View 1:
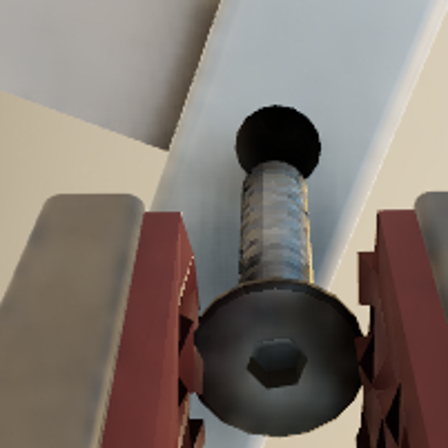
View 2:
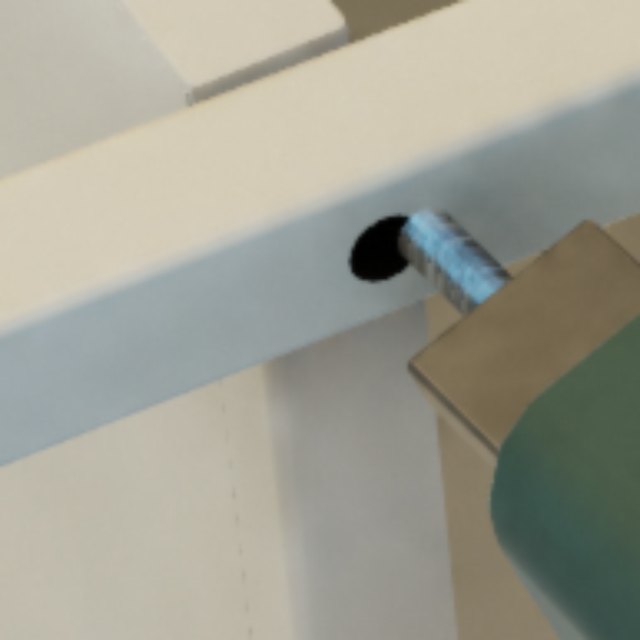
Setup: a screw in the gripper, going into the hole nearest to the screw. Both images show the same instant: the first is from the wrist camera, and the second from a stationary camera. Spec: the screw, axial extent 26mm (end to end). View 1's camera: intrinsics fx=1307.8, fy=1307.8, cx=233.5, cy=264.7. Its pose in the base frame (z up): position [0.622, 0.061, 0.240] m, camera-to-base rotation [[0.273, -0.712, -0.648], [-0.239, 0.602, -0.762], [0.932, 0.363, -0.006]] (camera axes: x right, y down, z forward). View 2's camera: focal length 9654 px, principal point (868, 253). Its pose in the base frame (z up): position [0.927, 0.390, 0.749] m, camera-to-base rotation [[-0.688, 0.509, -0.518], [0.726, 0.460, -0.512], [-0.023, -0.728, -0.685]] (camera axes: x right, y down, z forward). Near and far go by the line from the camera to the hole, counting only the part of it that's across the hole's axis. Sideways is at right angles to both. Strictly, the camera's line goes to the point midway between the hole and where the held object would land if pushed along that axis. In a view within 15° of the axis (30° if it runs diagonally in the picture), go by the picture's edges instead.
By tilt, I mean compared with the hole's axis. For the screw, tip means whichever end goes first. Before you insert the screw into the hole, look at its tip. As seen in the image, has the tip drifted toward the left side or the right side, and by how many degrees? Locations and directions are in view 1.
The left side, 8.5 degrees

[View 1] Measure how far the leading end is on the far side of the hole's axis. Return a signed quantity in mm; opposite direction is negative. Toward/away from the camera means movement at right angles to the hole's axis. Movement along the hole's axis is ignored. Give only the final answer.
3

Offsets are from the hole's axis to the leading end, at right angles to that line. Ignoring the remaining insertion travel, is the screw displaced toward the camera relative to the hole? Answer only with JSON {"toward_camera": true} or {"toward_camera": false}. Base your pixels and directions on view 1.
{"toward_camera": false}

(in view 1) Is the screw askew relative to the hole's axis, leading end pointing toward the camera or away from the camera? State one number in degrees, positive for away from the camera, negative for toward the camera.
-1.3
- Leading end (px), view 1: (274, 187)
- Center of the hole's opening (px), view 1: (277, 147)
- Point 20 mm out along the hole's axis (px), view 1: (237, 243)
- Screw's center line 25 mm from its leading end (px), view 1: (276, 356)
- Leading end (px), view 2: (422, 231)
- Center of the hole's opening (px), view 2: (386, 248)
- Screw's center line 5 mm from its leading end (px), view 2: (452, 262)
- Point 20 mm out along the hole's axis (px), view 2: (508, 404)
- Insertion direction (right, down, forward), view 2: [-0.50, -0.59, 0.64]
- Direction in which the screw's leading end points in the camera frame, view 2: [-0.51, -0.47, 0.72]
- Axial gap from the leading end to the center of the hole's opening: 1 mm
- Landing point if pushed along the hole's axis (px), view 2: (418, 227)
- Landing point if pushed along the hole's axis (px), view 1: (275, 185)

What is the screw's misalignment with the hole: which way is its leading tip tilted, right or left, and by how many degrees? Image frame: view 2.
Left, 4.8 degrees

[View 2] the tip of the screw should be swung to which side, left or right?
right
